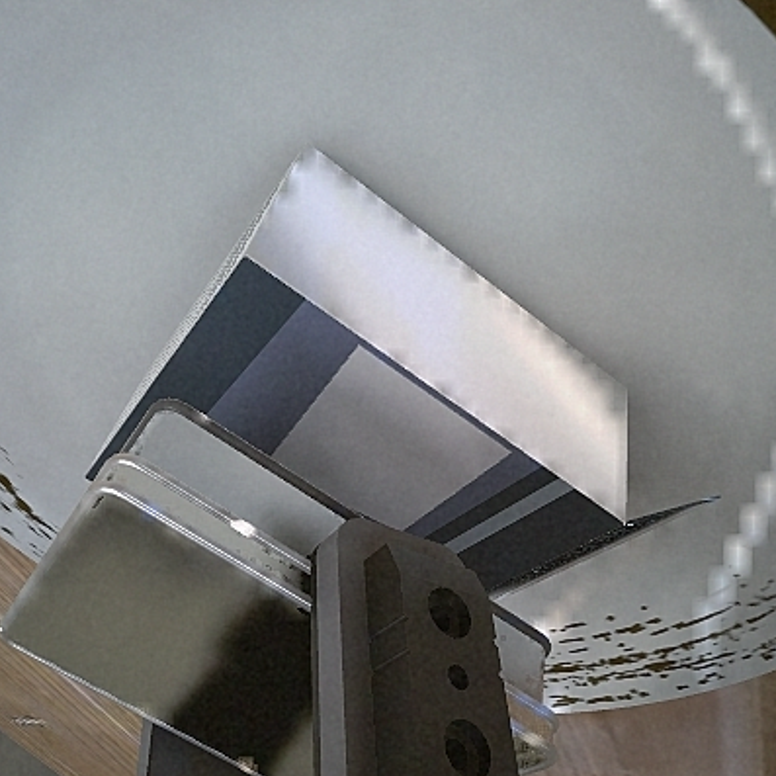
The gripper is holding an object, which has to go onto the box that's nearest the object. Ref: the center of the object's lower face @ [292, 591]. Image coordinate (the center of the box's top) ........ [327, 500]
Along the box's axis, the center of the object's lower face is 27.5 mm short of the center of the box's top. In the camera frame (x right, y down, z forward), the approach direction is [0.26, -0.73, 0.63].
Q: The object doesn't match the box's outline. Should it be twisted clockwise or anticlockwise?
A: clockwise
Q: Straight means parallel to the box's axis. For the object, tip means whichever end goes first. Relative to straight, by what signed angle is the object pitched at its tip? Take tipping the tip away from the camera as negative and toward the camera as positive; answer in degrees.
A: -5°
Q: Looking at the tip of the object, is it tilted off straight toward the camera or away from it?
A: Away
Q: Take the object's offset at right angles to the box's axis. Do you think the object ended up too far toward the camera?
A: Yes
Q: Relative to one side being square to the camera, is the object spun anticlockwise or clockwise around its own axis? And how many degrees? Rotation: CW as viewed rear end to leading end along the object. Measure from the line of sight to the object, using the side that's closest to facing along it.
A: 20° clockwise
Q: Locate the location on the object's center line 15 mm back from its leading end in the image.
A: [266, 667]
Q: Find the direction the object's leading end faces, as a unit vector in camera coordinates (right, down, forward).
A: [0.25, -0.68, 0.69]
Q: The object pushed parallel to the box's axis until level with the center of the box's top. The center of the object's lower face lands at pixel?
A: [331, 472]
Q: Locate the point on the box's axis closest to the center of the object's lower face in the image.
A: [289, 617]
